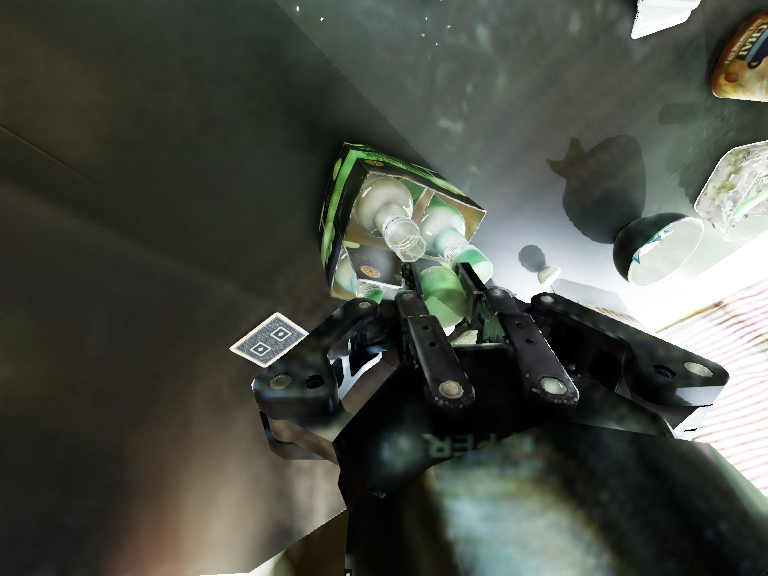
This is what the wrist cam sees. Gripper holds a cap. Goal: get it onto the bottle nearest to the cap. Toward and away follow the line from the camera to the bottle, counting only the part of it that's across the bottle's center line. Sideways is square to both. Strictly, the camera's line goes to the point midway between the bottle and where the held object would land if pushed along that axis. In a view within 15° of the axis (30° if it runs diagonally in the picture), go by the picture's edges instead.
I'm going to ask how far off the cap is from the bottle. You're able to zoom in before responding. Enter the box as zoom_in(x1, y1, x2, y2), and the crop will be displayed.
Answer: zoom_in(360, 210, 500, 350)
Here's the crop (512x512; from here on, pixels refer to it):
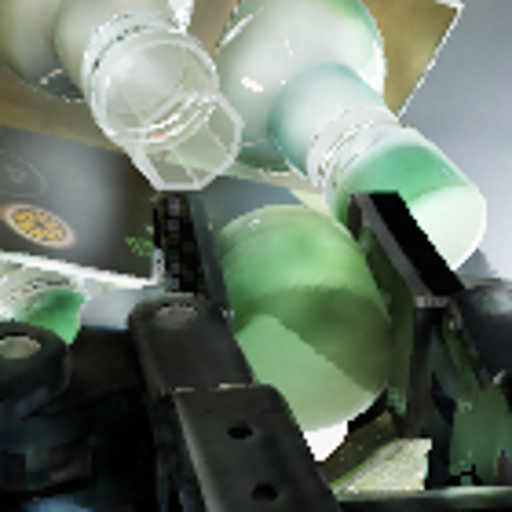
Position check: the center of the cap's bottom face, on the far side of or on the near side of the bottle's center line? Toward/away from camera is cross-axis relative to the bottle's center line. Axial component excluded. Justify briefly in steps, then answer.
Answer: Leading end at (278, 277), bottle at (189, 143)
Gap along the axis ≈ 37.8 mm
Pushed straight on, it lands at (194, 154)
Its miss has a component of 11.7 px to the far side
Scale that way ≈ 4.56 px/mm
Offset = 11.7 / 4.56 = 2.6 mm
Answer: far side
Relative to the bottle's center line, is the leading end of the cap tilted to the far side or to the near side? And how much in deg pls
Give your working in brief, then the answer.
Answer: If it were straight, the cap would be seen about 44° from end-on
It's seen about 32° from end-on
Its tail end leans 44 - 32 = 12° to the near side, so its leading end points to the far side
Answer: far side, 12°
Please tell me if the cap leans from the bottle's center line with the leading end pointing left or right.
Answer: right
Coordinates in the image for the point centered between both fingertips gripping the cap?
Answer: (271, 252)
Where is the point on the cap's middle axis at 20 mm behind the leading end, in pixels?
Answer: (301, 352)
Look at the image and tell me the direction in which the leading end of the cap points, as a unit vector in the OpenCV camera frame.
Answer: [-0.01, -0.52, 0.86]
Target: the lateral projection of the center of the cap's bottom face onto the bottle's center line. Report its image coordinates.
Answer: (273, 265)
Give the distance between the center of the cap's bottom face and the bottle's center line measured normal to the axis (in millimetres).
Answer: 2.6 mm
